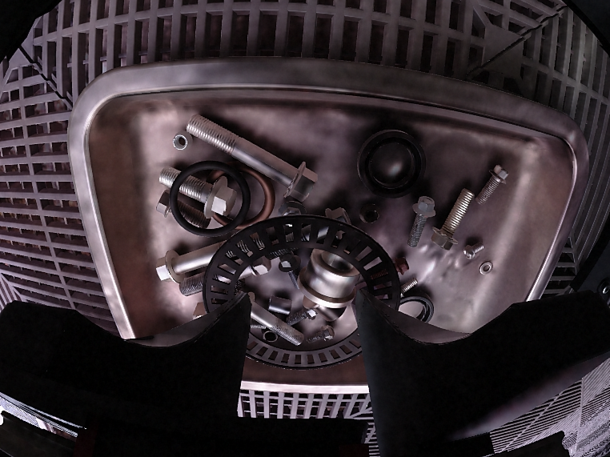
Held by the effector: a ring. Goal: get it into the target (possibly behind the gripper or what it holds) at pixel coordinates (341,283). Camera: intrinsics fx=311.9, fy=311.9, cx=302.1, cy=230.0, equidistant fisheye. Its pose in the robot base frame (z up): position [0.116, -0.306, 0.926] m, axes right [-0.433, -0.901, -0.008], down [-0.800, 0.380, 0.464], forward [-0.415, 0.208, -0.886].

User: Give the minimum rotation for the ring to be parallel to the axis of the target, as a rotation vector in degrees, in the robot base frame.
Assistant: [0, -1, 0]
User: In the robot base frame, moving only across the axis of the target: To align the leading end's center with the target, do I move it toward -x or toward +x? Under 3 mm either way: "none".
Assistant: none
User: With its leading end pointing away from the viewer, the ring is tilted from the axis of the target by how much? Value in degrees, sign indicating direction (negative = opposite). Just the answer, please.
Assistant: 1
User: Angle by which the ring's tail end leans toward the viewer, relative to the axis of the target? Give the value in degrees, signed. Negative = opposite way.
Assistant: 1
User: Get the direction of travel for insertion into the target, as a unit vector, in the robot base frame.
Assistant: [0.00, 0.00, -1.00]
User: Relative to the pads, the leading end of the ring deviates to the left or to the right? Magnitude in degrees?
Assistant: Unclear from this view: somewhere between 13° left and 28° right. I'd look again from closer, or from another side.
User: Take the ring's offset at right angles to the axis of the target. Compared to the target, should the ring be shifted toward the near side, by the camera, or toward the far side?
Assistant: Toward the near side, 8 mm.
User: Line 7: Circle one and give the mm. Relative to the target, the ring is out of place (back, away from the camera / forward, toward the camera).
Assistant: Back, away from the camera, 8 mm
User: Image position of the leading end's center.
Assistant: [301, 305]
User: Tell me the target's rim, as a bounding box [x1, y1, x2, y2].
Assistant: [78, 100, 585, 374]
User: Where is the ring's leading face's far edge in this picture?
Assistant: [308, 366]
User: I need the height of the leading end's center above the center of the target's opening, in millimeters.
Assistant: 4 mm
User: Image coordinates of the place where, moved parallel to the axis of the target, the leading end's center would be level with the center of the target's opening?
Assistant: [301, 299]
